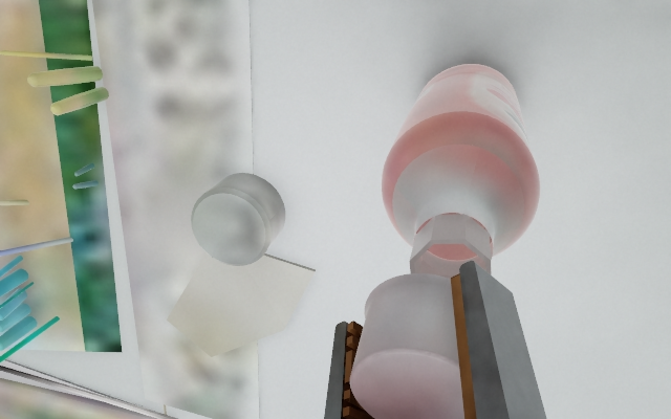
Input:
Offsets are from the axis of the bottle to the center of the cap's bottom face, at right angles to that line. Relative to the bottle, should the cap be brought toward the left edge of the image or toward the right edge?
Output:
It should be brought toward the right edge.
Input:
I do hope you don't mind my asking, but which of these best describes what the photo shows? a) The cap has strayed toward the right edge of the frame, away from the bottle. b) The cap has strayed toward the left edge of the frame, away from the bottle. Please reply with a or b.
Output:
b
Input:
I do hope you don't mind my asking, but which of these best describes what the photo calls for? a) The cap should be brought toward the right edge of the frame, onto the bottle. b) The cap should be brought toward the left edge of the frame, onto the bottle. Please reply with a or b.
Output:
a
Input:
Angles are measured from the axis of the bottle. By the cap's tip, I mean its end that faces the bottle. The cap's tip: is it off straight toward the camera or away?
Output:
Toward, by 13°.
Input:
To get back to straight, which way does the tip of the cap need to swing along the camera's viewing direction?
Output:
Away from the camera
